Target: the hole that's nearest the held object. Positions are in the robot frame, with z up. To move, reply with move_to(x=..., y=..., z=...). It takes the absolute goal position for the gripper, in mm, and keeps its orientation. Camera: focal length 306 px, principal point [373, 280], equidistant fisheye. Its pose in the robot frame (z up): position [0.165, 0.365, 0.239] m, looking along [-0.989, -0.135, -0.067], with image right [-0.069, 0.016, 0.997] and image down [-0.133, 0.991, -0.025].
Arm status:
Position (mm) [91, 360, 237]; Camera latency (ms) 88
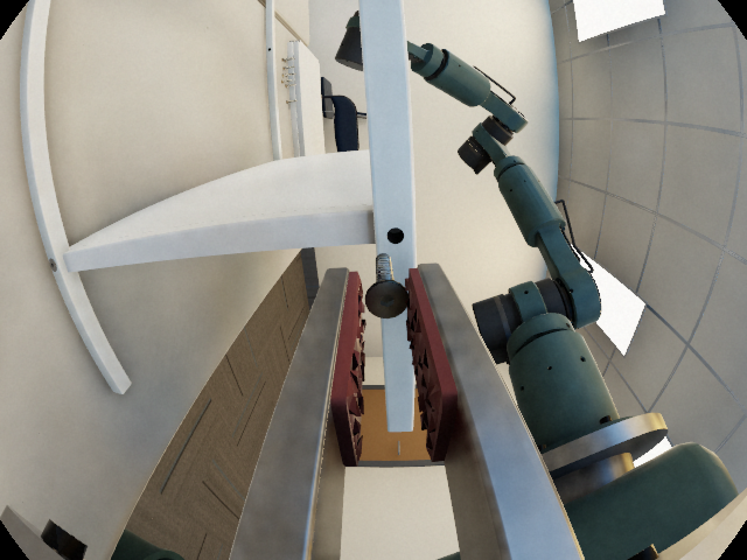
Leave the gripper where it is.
move_to(x=91, y=360, z=237)
